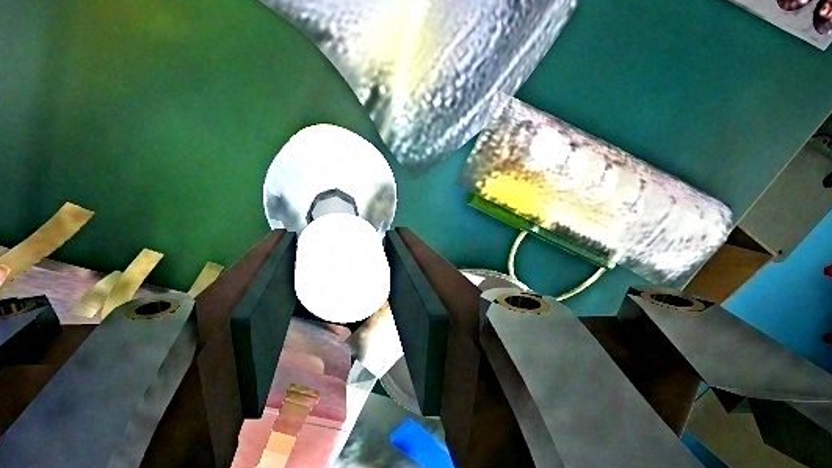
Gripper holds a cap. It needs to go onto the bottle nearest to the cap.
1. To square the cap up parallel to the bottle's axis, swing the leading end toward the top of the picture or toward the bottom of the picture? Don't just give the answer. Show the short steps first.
Leading end at (339, 253)
10 mm back along its center line: (340, 269)
If it were straight, that would be at (340, 263)
The difference has a component of 6.7 px toward the bottom of the picture
At about 3.13 px/mm, that's 6.7 / 3.13 = 2.1 mm
Its back end leans asin(2.1 / 10) = 12° that way, so its leading end points toward the top of the picture
Answer: Down
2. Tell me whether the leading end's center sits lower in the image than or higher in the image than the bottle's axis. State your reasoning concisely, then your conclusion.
Leading end at (339, 253), bottle at (333, 221)
Gap along the axis ≈ 36.3 mm
Pushed straight on, it lands at (338, 227)
Its miss has a component of 6.2 px toward the bottom of the picture
Scale that way ≈ 2.33 px/mm
Offset = 6.2 / 2.33 = 2.7 mm
Answer: Lower
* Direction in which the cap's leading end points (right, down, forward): [-0.02, -0.54, 0.84]
